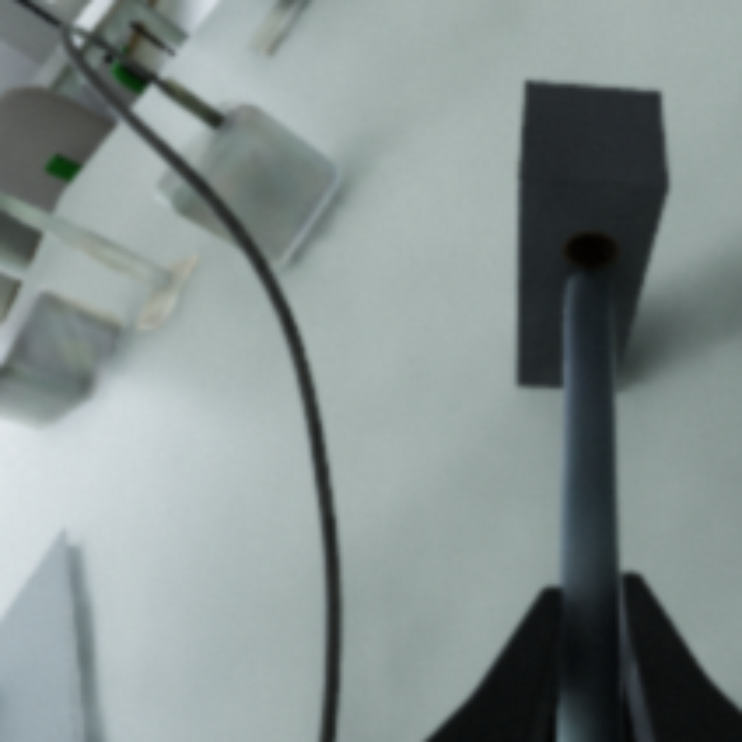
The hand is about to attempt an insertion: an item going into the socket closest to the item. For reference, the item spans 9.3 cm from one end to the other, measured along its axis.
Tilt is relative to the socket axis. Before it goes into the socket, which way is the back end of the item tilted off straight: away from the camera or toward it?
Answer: The back end is tilted 3° toward the camera.
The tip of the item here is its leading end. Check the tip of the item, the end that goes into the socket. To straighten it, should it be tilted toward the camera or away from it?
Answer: Toward the camera
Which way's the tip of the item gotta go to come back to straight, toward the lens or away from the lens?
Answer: Toward
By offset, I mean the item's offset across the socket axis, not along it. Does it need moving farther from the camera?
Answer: No.
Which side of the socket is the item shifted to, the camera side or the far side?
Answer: The far side, 8.5 mm.
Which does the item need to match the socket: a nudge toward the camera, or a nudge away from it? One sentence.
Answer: It needs a nudge toward the camera.
